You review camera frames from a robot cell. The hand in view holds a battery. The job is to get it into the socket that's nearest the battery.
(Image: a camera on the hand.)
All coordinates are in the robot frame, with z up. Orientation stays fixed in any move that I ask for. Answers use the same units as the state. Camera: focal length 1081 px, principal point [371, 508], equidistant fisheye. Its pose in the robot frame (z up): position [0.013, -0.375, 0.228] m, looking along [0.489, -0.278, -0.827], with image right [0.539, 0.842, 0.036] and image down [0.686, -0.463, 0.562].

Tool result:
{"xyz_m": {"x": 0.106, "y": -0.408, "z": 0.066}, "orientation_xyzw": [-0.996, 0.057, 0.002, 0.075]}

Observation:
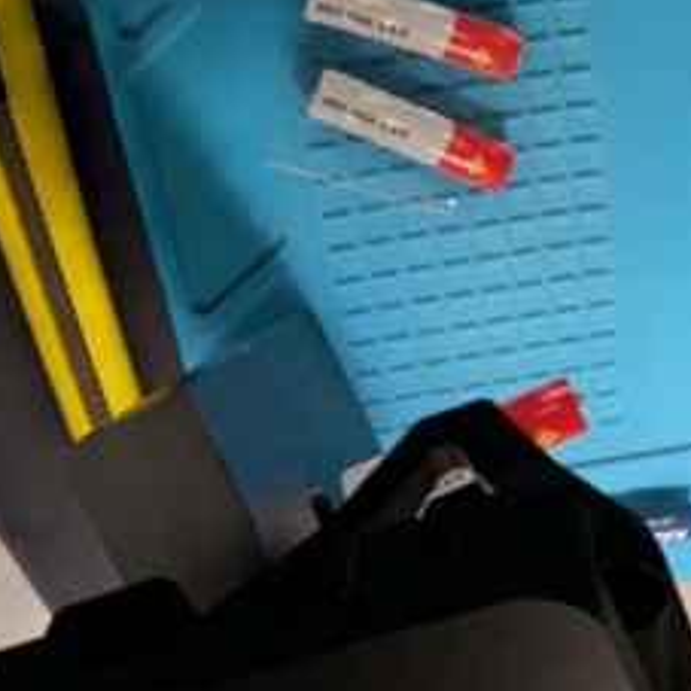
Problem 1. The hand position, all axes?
{"x": 0.106, "y": -0.408, "z": 0.066}
